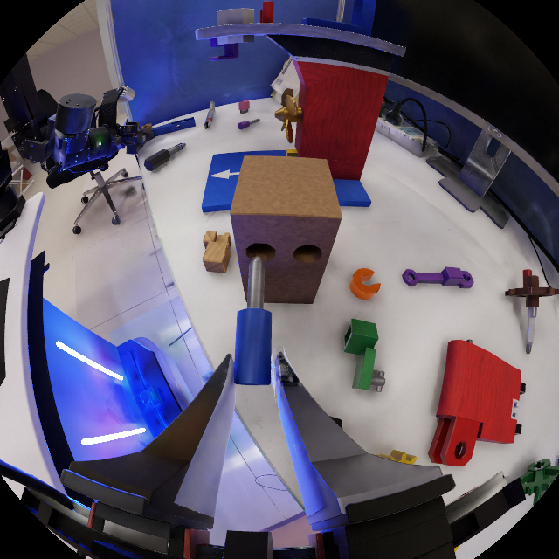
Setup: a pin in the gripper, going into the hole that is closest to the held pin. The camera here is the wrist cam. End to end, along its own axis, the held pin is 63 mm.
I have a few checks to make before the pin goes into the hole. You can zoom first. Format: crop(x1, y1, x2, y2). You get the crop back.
crop(80, 180, 300, 400)
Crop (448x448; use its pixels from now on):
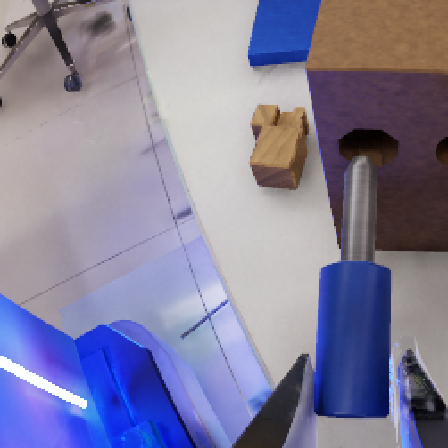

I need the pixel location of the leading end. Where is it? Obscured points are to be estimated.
[362, 159]

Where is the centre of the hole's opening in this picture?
[368, 148]

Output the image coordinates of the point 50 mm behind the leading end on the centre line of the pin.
[353, 359]

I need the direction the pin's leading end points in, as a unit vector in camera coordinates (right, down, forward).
[0.00, -0.91, 0.42]

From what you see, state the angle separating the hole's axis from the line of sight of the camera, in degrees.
52°

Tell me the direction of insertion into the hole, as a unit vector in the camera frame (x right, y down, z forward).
[0.01, -0.85, 0.53]

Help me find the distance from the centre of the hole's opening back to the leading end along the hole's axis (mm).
11.2 mm

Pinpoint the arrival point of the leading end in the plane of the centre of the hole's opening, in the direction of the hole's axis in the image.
[364, 126]

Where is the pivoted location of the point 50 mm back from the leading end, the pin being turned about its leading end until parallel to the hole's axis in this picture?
[348, 354]

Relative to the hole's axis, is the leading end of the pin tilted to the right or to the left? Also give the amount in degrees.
left, 1°

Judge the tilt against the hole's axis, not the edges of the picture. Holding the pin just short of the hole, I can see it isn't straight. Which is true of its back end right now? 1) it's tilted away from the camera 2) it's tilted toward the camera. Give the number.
1

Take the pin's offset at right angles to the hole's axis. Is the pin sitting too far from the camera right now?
No

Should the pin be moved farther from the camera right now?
Yes
